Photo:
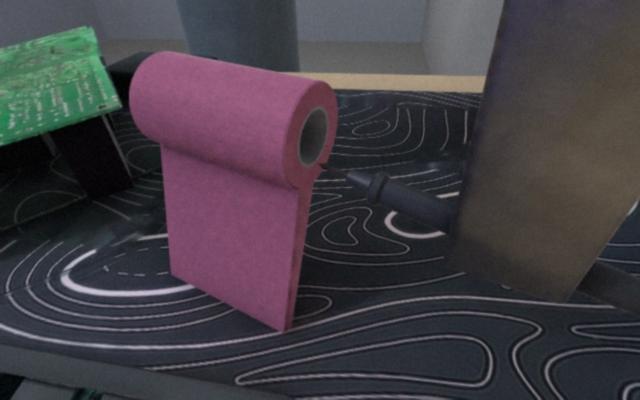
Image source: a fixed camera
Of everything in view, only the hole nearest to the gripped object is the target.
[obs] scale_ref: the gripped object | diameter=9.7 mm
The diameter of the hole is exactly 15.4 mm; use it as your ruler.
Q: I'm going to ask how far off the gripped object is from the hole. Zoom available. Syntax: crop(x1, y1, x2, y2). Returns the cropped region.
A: crop(270, 100, 440, 270)
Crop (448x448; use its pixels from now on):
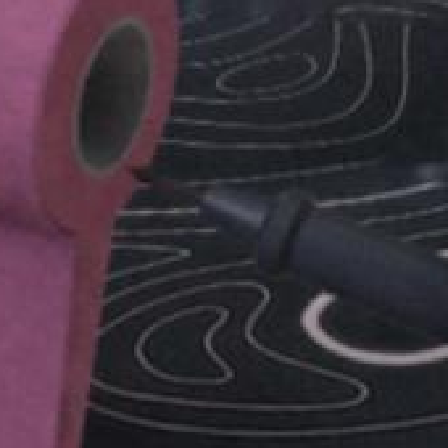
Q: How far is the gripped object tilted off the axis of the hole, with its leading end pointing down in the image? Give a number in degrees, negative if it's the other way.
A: -6
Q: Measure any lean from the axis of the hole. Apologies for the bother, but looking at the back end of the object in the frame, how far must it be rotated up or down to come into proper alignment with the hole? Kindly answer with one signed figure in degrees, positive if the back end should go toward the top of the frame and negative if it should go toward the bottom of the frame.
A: +6°
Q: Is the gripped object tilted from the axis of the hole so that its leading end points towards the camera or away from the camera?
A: Towards
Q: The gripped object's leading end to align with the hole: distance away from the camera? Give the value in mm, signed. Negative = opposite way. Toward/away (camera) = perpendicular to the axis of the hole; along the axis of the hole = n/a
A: -4.6
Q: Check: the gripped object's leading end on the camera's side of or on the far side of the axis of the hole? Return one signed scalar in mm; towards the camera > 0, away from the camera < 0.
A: -4.6
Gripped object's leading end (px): [126, 167]
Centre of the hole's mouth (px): [116, 98]
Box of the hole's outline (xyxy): [78, 25, 150, 169]
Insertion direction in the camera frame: [-0.88, -0.30, 0.38]
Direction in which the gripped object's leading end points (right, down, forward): [-0.87, -0.39, 0.30]
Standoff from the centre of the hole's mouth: 1.3 mm
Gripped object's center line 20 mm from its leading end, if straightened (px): [297, 218]
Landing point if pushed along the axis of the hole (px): [116, 164]
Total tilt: 7°
